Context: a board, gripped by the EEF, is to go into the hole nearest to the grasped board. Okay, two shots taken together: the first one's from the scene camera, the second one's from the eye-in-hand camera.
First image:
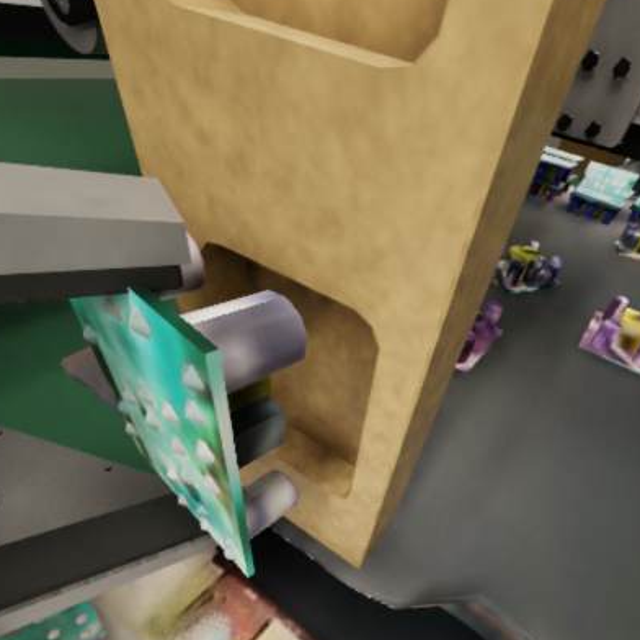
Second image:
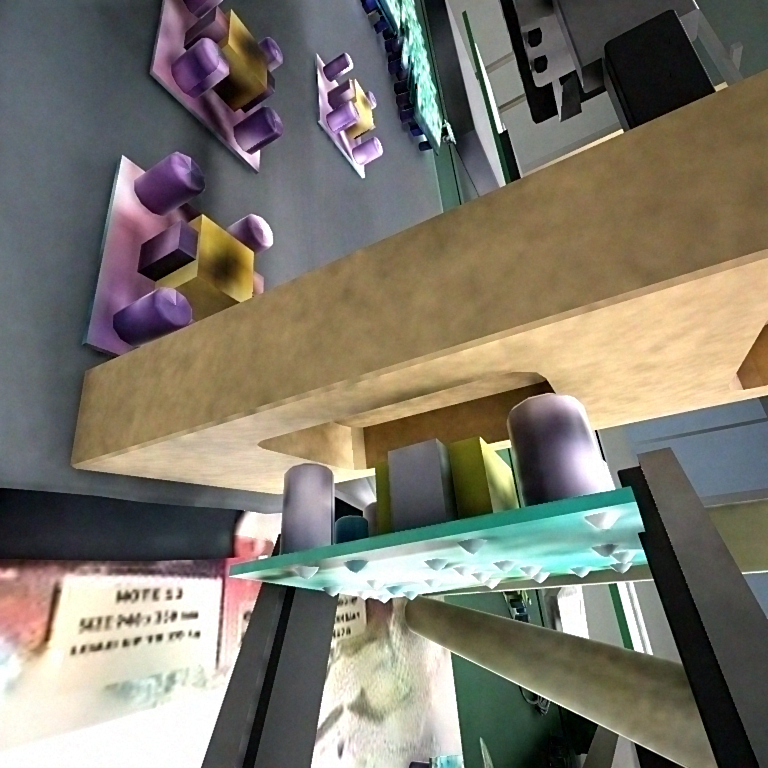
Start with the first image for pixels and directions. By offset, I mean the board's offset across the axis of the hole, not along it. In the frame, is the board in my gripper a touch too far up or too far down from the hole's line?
up

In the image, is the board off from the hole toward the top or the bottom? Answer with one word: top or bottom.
top

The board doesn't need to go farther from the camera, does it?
Yes, it does.

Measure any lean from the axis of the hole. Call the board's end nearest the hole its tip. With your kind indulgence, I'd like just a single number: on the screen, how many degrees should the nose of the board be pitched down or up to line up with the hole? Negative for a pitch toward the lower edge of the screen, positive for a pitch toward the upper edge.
+9°

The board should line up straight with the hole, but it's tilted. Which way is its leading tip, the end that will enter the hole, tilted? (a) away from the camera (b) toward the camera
b
